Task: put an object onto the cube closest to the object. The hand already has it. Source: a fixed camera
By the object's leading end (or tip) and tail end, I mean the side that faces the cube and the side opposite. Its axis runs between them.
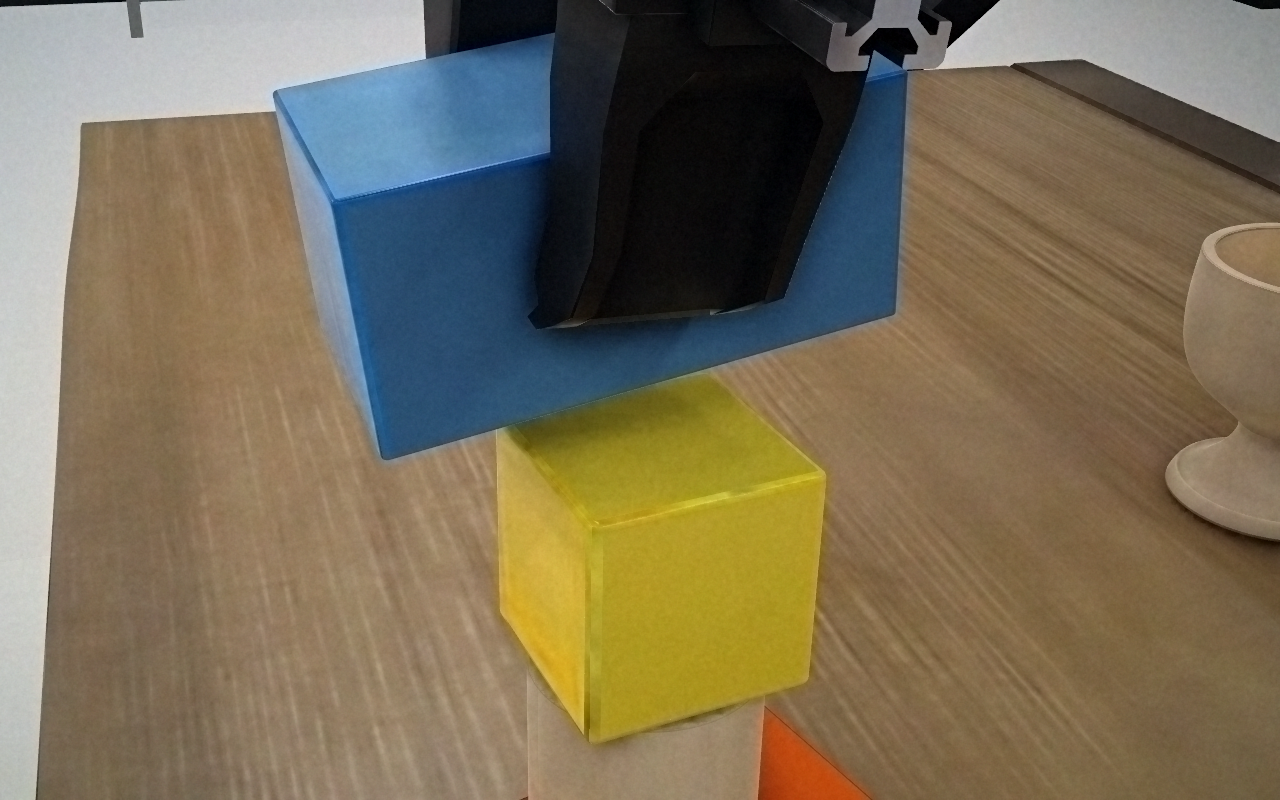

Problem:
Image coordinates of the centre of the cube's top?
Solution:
(657, 440)
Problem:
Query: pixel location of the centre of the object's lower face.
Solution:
(605, 321)
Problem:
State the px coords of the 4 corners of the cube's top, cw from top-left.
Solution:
(489, 410), (710, 367), (836, 472), (591, 529)
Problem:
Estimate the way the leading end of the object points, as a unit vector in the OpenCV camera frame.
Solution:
[0.06, 0.82, 0.57]
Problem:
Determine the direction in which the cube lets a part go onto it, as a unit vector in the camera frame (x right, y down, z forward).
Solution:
[-0.02, 0.89, 0.45]
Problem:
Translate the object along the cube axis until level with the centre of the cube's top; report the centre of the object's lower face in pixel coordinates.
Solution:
(604, 407)
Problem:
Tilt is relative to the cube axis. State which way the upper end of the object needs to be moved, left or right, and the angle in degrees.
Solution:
Right, 5 degrees
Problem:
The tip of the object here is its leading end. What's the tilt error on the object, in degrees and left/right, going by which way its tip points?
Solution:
5° right
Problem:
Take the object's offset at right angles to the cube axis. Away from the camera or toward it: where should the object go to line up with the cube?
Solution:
Toward it
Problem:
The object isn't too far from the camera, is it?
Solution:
Yes, it is.
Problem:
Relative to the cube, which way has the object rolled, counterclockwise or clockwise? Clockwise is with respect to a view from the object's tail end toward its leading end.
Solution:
Clockwise
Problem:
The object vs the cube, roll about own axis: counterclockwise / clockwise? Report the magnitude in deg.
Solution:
4° clockwise
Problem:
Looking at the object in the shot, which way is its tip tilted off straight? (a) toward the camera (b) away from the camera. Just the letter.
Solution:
b
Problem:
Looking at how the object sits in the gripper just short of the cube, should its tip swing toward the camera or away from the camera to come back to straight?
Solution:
Its tip should swing 8° toward the camera.
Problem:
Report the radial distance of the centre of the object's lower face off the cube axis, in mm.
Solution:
10.3
